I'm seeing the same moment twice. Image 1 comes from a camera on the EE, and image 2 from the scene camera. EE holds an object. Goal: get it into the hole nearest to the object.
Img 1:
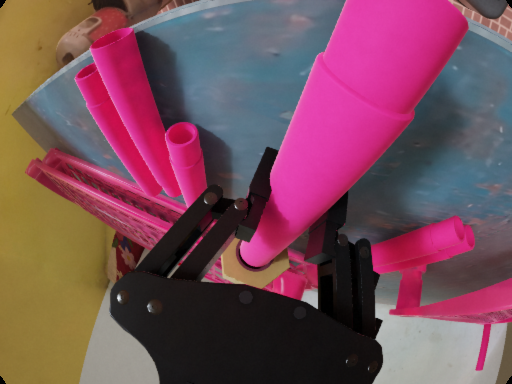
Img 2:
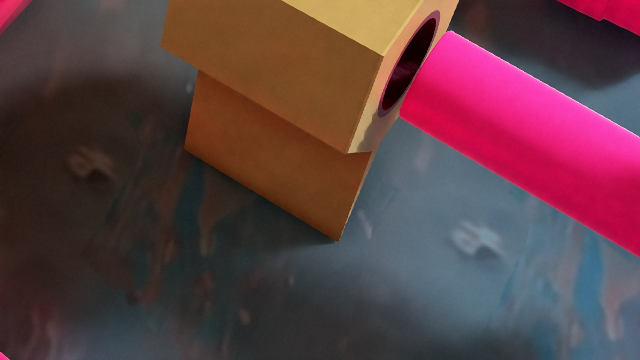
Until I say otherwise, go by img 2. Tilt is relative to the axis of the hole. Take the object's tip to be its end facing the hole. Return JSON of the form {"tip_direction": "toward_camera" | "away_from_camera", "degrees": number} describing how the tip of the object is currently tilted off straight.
{"tip_direction": "toward_camera", "degrees": 4}

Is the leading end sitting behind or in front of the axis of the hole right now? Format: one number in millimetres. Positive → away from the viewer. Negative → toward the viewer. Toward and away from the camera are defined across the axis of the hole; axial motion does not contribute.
1

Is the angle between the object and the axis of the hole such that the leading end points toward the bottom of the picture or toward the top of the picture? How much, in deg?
1 deg up
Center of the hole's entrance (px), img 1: [255, 252]
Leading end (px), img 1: [256, 250]
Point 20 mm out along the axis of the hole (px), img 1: [260, 247]
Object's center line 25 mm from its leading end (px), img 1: [263, 241]
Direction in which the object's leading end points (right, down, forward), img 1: [-0.17, 0.49, 0.86]
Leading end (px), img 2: [424, 73]
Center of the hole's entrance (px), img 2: [409, 64]
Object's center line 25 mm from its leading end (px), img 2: [508, 122]
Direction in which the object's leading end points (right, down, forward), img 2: [-0.85, -0.51, 0.15]
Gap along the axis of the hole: 4 mm
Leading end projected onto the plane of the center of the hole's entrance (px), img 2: [409, 65]
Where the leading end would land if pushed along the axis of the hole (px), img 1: [255, 251]
